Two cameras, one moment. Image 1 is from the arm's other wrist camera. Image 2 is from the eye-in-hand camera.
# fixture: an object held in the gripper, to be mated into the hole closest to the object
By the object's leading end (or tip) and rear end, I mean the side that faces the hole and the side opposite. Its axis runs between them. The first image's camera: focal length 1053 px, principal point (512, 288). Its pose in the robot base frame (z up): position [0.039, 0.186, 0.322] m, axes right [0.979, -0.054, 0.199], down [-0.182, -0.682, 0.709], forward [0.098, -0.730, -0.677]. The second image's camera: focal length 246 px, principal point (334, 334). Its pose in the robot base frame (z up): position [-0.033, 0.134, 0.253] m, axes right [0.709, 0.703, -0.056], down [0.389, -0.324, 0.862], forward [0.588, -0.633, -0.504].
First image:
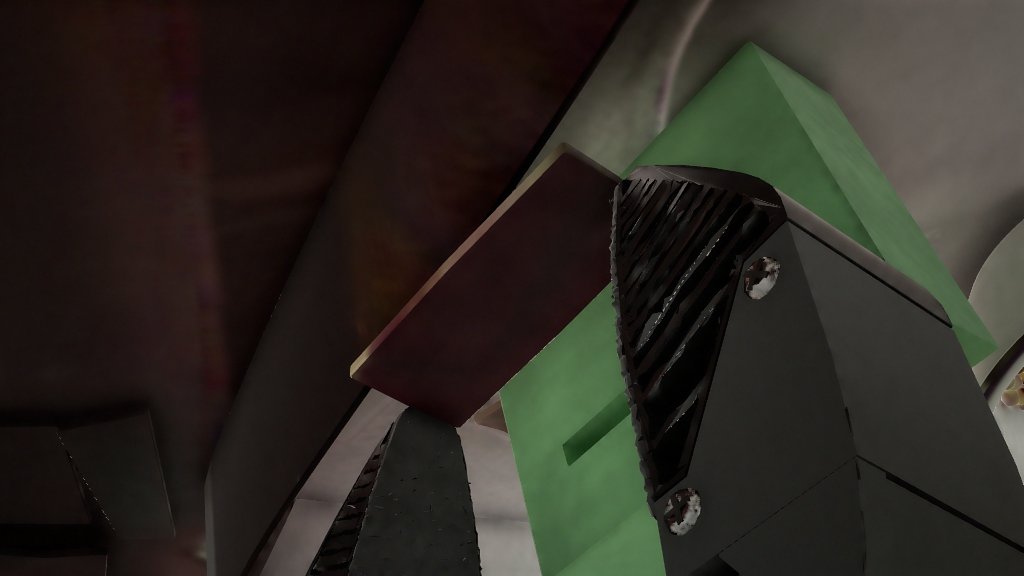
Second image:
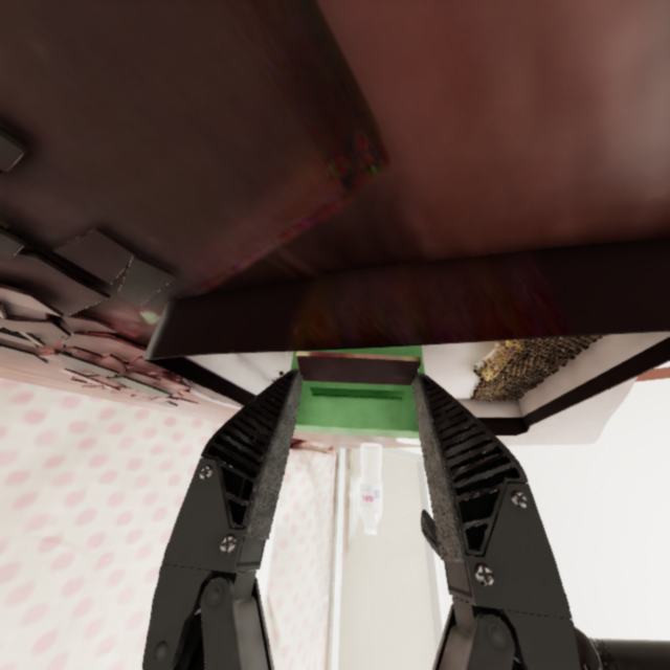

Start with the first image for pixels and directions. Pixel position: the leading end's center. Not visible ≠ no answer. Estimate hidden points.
(558, 331)

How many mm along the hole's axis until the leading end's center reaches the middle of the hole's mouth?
28.1 mm

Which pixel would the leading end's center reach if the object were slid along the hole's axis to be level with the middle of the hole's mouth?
(672, 374)

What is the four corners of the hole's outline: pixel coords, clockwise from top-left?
(562, 445), (783, 248), (795, 270), (568, 467)

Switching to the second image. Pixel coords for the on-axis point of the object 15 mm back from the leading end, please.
(356, 366)

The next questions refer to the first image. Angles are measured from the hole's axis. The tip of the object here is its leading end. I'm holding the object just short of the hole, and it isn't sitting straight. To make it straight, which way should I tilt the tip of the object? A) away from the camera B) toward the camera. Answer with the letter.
A

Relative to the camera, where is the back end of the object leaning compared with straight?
Away from the camera

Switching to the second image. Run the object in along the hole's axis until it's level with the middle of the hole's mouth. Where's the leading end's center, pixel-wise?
(356, 396)

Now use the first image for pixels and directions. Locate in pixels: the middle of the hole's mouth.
(668, 365)

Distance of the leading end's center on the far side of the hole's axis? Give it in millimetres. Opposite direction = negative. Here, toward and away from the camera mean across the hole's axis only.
-1.8

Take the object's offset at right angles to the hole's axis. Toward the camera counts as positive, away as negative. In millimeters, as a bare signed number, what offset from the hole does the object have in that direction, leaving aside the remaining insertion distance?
1.8

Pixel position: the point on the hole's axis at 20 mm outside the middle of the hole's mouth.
(590, 335)

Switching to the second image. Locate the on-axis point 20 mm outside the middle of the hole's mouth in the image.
(355, 382)

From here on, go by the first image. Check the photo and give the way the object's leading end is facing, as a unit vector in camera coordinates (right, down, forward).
[0.79, 0.44, 0.43]

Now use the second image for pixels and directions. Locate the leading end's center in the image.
(355, 381)

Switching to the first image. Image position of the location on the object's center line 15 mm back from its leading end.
(488, 293)

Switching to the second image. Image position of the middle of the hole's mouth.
(356, 393)

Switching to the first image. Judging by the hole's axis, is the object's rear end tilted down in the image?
No

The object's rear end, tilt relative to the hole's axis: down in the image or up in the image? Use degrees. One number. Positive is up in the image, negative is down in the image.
7

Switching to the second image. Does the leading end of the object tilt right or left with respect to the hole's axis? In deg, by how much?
1° left

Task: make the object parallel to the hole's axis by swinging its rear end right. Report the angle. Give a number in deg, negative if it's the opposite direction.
-1
